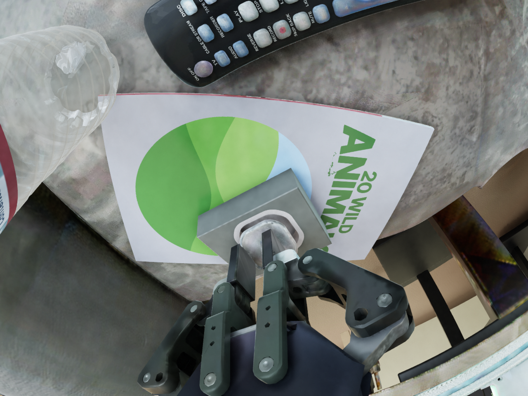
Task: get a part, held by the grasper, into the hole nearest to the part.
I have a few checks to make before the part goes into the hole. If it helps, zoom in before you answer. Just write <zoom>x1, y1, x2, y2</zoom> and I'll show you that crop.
<zoom>170, 160, 300, 290</zoom>
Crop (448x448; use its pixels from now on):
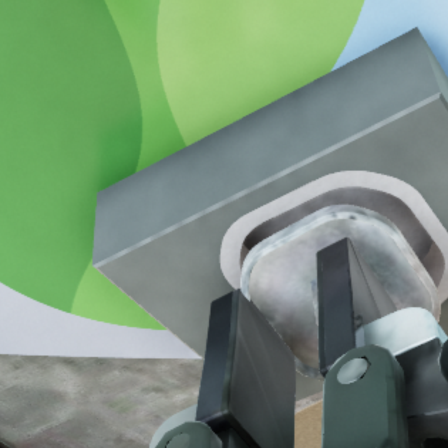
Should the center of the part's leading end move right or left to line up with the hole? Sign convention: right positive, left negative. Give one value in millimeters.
2
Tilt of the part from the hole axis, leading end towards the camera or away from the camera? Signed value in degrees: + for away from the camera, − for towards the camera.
14.4
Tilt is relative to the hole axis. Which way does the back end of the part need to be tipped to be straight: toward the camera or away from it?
The back end needs to be tipped away from the camera.
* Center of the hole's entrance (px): (344, 266)
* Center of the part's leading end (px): (341, 293)
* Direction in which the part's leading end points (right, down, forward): [-0.08, -0.44, 0.89]
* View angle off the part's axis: 36.7°
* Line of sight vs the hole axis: 49.5°
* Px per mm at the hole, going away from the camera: 3.2
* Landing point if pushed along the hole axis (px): (336, 266)
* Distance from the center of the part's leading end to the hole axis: 2 mm
